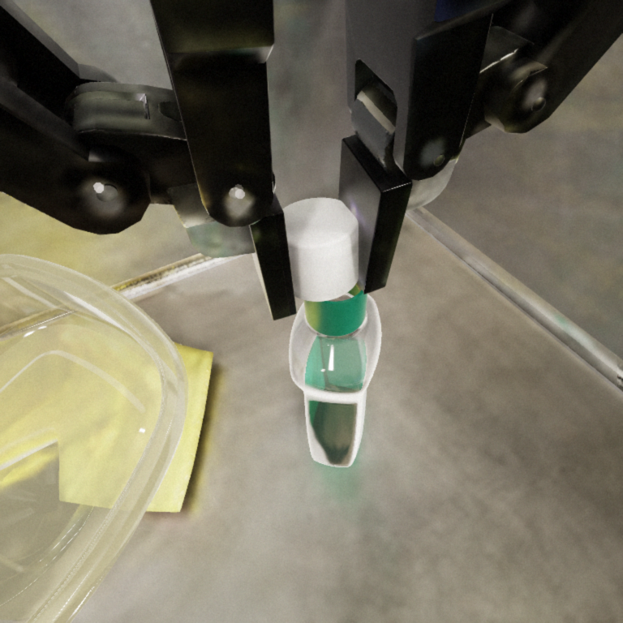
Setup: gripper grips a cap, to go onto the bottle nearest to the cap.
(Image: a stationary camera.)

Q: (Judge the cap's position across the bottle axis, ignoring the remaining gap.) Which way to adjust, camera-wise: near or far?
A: Near.
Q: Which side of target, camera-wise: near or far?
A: Far.
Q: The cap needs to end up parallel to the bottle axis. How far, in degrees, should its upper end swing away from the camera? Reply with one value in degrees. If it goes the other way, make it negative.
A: -4
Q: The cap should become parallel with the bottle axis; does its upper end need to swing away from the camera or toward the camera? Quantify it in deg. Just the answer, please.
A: toward, 4 deg
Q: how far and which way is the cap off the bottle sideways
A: 4.2 mm left
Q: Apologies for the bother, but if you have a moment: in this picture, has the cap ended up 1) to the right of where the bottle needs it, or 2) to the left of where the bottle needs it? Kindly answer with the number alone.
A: 2
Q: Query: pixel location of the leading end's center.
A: [320, 274]
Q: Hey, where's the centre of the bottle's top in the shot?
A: [334, 277]
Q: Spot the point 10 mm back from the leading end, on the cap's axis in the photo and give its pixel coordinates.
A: [317, 246]
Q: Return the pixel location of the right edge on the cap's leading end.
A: [359, 271]
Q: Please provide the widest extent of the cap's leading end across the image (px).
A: 77 px
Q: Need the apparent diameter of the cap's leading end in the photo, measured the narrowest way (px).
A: 51 px
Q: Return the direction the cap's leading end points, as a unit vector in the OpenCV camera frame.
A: [0.11, 0.67, 0.73]
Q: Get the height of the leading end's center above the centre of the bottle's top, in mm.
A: 1.0 mm
